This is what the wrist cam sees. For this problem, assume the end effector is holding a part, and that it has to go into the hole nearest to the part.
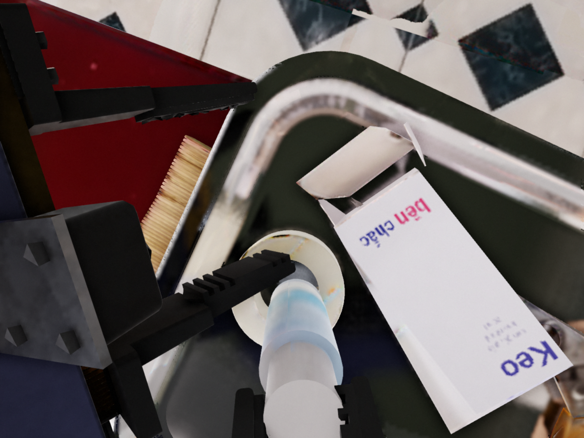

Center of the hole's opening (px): (286, 293)
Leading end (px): (296, 304)
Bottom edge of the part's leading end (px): (296, 330)
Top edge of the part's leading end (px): (296, 278)
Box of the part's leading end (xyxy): [270, 278, 322, 330]
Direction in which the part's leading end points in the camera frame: [-0.01, -0.07, 1.00]

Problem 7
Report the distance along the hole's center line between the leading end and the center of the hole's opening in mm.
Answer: Can't tell exactly from nearly end-on: roughly 0 to 7 mm. A side view would settle it.
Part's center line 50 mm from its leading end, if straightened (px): (288, 350)
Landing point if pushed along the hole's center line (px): (296, 303)

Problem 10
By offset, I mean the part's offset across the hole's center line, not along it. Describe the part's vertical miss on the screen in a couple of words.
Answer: Too far down

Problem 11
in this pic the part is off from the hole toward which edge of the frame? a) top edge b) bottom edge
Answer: b

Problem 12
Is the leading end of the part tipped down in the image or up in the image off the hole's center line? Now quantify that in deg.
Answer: Up, 1 degree

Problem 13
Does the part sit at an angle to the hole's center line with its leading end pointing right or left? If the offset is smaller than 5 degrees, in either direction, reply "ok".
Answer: ok

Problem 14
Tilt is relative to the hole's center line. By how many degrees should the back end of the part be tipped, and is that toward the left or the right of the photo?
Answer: 4°, toward the left.
